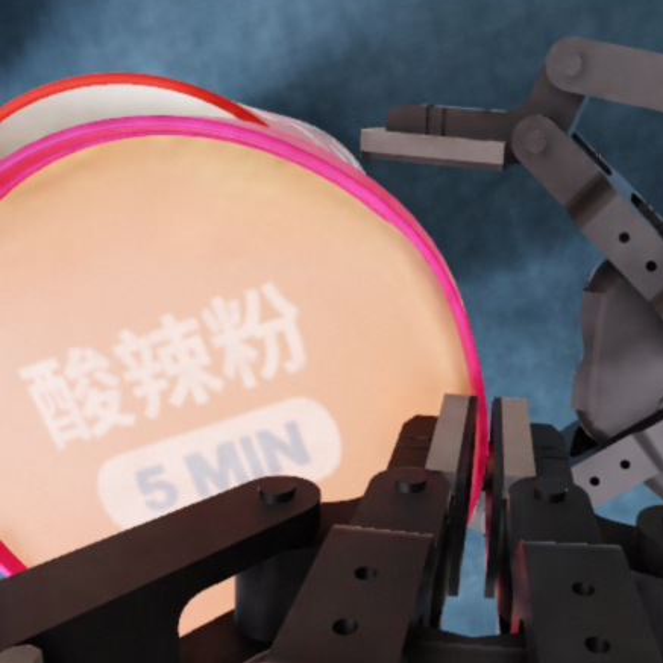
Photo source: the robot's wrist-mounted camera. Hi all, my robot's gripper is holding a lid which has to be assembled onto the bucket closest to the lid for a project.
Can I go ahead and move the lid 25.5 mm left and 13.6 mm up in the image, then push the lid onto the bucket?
Yes. It's already straight, so go ahead.
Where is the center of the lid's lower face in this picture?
(215, 399)
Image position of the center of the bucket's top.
(138, 311)
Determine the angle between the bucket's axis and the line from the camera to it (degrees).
29 degrees
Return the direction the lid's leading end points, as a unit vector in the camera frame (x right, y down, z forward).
[0.01, -0.24, 0.97]
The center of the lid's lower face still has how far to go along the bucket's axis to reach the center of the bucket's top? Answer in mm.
22.2 mm
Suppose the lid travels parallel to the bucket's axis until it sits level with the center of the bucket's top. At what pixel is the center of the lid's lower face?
(247, 364)
